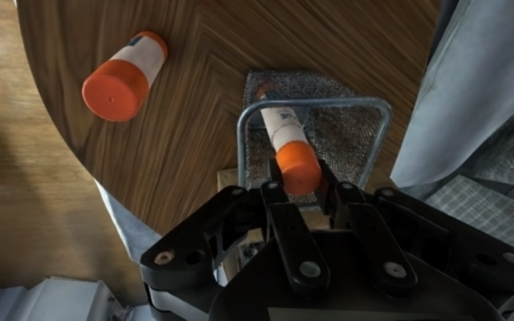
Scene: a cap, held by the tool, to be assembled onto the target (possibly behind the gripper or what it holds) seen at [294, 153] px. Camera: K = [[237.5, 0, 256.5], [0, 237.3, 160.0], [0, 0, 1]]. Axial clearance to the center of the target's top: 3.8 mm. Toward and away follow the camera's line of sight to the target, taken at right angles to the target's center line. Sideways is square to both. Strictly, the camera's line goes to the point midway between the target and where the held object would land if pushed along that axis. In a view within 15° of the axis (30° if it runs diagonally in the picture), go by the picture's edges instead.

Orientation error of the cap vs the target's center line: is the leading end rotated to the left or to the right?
Right

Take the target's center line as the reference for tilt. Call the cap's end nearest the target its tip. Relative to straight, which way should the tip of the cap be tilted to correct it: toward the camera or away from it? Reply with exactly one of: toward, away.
toward

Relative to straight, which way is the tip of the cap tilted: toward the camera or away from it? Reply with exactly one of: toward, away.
away

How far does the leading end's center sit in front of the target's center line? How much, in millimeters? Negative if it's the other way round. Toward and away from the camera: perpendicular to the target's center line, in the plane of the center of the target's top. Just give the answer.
0

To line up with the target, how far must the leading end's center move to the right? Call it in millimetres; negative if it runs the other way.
+1

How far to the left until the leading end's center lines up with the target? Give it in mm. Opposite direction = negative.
-1
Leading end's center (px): x=294, y=158
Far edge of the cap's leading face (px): x=300, y=172
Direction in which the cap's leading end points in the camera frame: [-0.02, -0.58, 0.81]
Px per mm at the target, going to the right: 1.4
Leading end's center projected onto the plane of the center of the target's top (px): x=293, y=154
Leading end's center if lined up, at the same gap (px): x=296, y=157
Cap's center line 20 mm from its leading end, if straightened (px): x=303, y=177
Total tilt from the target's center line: 7.6°
